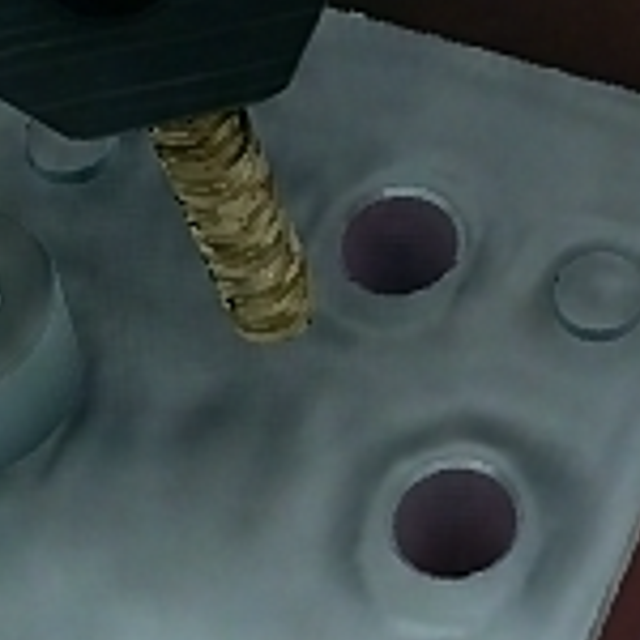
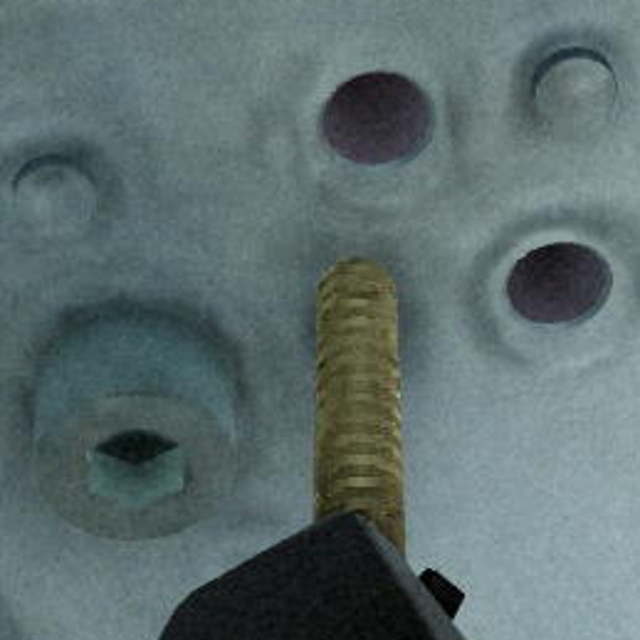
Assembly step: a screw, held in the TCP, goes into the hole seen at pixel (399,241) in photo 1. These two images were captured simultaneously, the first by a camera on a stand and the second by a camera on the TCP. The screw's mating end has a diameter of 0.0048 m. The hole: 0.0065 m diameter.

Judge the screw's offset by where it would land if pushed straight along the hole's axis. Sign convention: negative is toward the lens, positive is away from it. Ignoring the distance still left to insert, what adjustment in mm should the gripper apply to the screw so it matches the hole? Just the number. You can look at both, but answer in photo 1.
5.6

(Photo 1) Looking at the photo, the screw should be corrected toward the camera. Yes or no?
No

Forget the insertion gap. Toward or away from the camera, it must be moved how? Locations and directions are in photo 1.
Away from the camera

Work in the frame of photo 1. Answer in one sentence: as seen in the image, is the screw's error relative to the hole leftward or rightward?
Its error is leftward.

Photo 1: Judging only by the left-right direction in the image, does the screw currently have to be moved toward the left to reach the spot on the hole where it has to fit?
No

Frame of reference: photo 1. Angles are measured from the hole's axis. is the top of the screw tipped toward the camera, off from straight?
no

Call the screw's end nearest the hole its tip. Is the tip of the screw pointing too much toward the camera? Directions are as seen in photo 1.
Yes

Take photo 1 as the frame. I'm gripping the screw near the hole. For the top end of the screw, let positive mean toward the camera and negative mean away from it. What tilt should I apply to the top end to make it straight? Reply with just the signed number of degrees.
2

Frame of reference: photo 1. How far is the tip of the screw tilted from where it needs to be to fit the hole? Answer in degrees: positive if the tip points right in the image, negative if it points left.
+6°

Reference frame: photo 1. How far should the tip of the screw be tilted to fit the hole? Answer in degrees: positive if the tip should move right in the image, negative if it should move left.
-6°

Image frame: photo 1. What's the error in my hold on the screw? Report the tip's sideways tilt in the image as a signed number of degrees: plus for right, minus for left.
6°
